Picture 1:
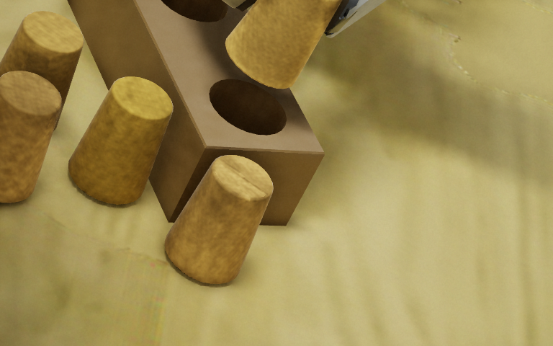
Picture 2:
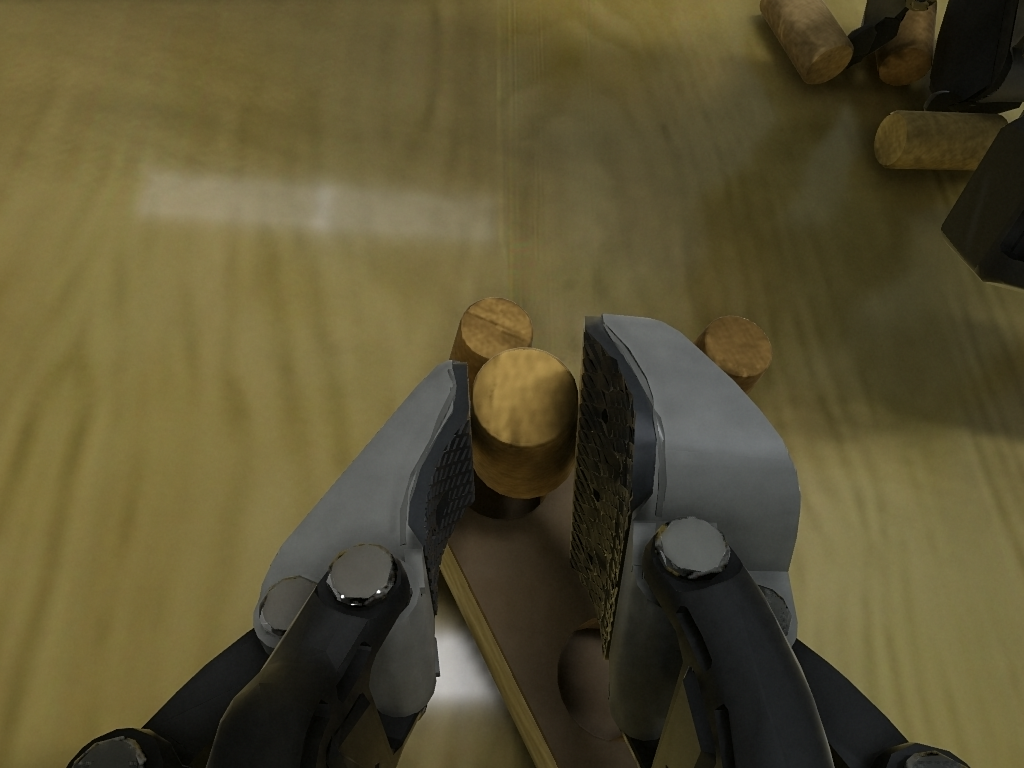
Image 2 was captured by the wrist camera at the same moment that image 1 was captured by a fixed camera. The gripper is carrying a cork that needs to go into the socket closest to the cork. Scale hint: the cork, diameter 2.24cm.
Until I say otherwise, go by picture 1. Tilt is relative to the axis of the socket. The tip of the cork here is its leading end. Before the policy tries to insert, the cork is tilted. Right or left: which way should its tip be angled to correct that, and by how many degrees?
Right, 7 degrees
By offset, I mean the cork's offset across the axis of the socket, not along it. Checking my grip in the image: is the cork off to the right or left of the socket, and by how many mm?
Left, 2.7 mm
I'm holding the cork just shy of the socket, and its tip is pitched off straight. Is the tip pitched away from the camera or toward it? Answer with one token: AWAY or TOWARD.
TOWARD
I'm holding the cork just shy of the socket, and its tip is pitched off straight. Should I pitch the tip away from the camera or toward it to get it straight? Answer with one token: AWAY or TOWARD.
AWAY
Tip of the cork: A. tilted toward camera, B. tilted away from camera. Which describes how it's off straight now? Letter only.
A
